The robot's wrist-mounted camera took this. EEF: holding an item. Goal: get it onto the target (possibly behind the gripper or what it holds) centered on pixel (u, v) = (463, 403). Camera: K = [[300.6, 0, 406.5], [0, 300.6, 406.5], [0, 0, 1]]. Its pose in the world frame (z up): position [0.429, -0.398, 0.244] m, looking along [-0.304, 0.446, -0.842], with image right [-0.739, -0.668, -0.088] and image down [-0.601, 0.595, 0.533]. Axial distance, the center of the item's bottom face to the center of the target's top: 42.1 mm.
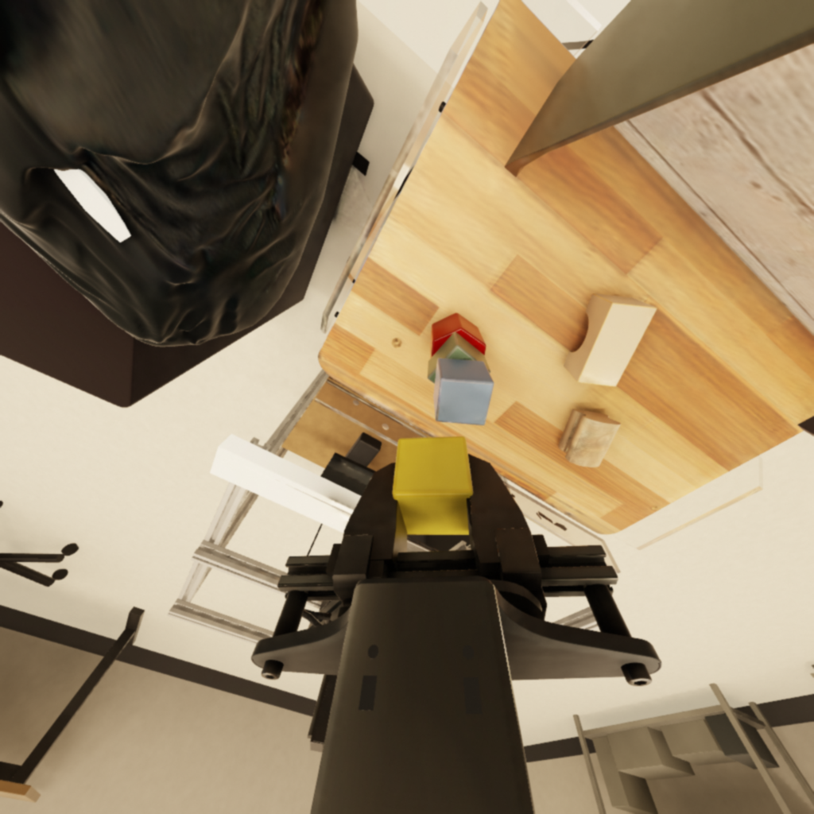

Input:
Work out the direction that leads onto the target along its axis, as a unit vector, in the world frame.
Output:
[0.00, 0.00, -1.00]
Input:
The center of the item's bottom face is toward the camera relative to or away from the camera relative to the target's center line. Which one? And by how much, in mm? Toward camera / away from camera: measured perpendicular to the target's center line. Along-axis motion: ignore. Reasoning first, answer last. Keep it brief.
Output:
Leading end at (433, 458), target at (463, 403)
Gap along the axis ≈ 42.1 mm
Pushed straight on, it lands at (434, 409)
Its miss has a component of 3.9 px away from the camera
Scale that way ≈ 1.49 px/mm
Offset = 3.9 / 1.49 = 2.6 mm
=> Away, 2.6 mm
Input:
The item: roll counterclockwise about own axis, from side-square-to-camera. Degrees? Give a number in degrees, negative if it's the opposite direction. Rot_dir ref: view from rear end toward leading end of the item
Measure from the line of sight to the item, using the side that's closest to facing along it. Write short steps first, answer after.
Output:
Across its leading end, its midline runs from (402, 459) to (465, 457)
Square to the camera, that would run from (402, 457) to (465, 459)
So it's rolled about 4° counterclockwise
=> +4
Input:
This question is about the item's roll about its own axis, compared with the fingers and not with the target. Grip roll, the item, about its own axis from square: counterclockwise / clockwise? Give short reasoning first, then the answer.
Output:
Across its leading end, its midline runs from (402, 459) to (465, 457)
Square in the fingers, that would run from (402, 460) to (465, 456)
So it's rolled about 2° clockwise
=> Clockwise
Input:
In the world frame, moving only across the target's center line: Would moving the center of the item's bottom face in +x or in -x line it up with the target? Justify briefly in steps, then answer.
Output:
Move right ≈ 16.6 mm, along [-0.66, -0.76, 0.00]
Move away from the camera ≈ -2.6 mm, along [-0.76, 0.66, 0.00]
x: 16.6 × -0.66 + -2.6 × -0.76 = -9.0 mm
=> -x
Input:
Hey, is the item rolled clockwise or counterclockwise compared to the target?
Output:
Counterclockwise
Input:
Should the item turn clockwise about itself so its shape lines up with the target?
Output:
Yes
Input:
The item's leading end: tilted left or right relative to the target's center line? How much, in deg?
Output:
0°
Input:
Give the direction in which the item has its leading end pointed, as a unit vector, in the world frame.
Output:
[0.09, -0.08, -0.99]
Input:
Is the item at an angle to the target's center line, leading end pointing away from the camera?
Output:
No
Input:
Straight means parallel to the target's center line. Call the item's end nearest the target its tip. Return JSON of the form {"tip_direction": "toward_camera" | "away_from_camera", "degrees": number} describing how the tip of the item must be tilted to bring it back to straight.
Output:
{"tip_direction": "away_from_camera", "degrees": 7}
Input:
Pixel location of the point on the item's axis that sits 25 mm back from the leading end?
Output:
(433, 506)
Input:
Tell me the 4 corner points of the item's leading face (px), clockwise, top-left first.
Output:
(397, 436), (465, 434), (465, 478), (406, 479)
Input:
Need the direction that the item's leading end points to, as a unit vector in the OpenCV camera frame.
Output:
[0.07, -0.63, 0.77]
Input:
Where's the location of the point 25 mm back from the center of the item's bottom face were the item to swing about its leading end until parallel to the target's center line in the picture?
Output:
(432, 502)
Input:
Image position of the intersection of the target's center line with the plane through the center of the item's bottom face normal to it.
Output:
(470, 452)
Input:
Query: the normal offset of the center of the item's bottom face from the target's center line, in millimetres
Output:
16.8 mm
